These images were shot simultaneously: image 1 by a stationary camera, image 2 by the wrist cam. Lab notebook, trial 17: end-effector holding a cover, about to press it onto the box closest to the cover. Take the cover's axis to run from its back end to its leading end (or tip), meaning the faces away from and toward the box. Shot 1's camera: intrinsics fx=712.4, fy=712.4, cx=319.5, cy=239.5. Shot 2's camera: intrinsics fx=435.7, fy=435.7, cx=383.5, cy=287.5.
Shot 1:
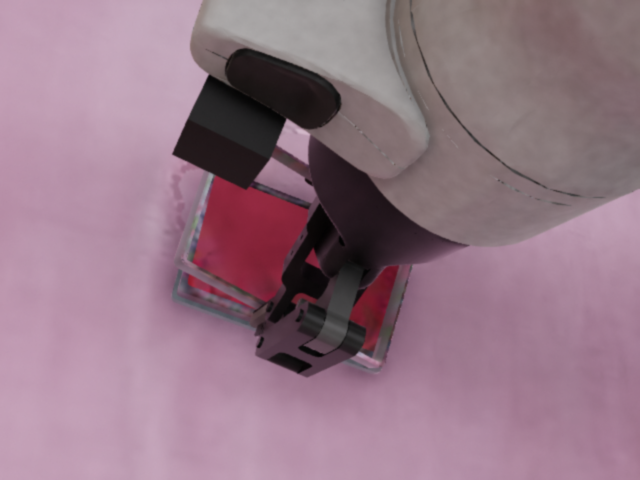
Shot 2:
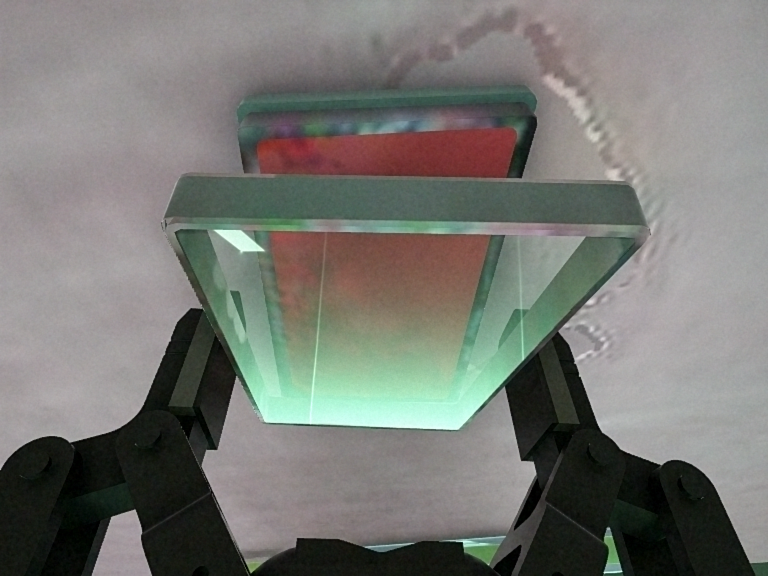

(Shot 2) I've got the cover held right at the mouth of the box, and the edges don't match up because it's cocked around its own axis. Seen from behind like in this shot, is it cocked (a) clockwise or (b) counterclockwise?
a
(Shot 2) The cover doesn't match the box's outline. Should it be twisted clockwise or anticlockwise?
anticlockwise
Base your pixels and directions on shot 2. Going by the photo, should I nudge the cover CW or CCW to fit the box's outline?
Nudge it 3° CCW.
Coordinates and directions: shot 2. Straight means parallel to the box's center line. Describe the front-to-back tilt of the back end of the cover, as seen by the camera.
Leaning away from the camera
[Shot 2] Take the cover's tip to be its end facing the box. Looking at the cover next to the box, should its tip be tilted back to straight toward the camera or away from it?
Its tip should be tilted back away from the camera.
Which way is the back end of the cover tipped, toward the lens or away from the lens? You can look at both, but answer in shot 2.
Away from the lens
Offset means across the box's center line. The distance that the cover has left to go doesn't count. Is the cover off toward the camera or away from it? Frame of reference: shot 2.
toward
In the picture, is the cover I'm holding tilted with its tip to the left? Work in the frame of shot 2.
No
